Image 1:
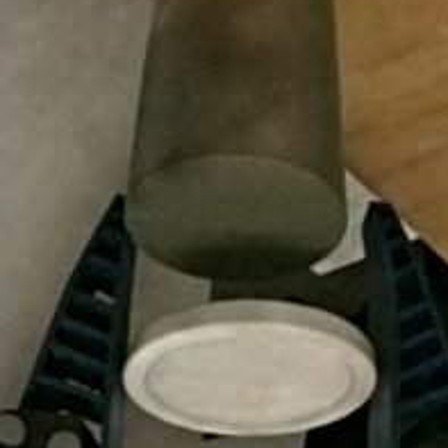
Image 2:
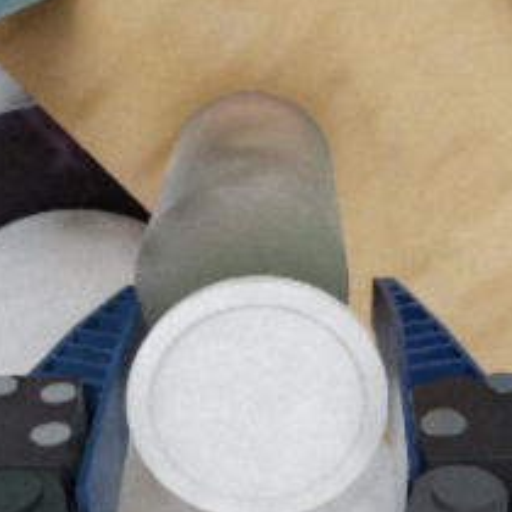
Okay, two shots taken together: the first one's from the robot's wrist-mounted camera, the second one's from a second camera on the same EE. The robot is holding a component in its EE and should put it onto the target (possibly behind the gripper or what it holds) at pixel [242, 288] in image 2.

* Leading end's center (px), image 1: [250, 363]
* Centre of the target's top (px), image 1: [236, 227]
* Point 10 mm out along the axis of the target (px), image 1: [234, 277]
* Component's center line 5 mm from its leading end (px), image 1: [250, 389]
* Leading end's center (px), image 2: [259, 395]
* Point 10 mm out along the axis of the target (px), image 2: [240, 311]
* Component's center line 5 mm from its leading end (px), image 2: [258, 408]
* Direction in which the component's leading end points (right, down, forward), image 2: [-0.02, -0.37, 0.93]
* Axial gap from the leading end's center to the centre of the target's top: 20.8 mm
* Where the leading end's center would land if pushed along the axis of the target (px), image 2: [260, 339]
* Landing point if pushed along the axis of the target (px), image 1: [250, 259]
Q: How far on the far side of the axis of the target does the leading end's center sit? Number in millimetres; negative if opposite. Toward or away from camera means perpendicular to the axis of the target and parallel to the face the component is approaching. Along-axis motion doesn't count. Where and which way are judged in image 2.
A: 10.0
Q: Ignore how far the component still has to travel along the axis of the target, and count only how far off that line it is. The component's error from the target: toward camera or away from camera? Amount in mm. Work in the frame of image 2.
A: Away from camera, 10.0 mm.
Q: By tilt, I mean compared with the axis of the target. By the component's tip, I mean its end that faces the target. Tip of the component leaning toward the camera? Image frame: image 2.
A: No
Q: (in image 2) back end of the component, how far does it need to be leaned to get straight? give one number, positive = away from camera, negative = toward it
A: +3.8°
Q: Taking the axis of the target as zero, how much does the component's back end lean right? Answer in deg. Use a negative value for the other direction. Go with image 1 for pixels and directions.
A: -0.3
